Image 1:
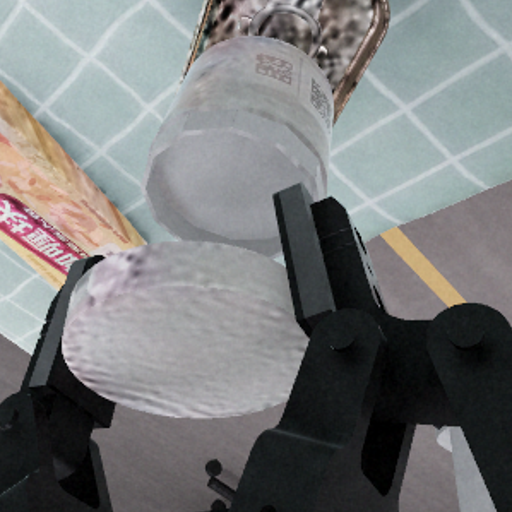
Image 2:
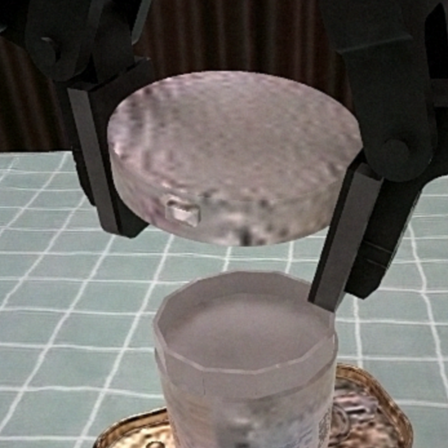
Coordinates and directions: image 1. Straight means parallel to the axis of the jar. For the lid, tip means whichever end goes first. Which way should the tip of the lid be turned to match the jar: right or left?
Right
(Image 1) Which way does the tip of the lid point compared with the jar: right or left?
Left
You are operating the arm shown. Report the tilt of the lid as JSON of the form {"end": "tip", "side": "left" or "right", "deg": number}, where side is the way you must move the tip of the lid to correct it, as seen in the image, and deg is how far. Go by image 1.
{"end": "tip", "side": "right", "deg": 11}
